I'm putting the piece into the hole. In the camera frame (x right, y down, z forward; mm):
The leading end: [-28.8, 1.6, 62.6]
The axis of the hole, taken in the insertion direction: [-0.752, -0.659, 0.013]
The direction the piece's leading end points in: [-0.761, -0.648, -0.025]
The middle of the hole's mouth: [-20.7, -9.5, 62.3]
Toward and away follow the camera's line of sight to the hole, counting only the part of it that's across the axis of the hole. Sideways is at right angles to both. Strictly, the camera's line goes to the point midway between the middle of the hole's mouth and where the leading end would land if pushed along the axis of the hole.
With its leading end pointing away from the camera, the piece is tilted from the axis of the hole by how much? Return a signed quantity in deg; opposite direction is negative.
-2

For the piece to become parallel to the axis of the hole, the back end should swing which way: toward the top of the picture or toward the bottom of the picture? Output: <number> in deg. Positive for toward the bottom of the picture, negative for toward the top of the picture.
+1

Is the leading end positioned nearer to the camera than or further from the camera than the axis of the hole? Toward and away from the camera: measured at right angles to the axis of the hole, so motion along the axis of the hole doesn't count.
further

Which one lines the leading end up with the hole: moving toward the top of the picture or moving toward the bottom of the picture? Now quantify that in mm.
up, 13.3 mm
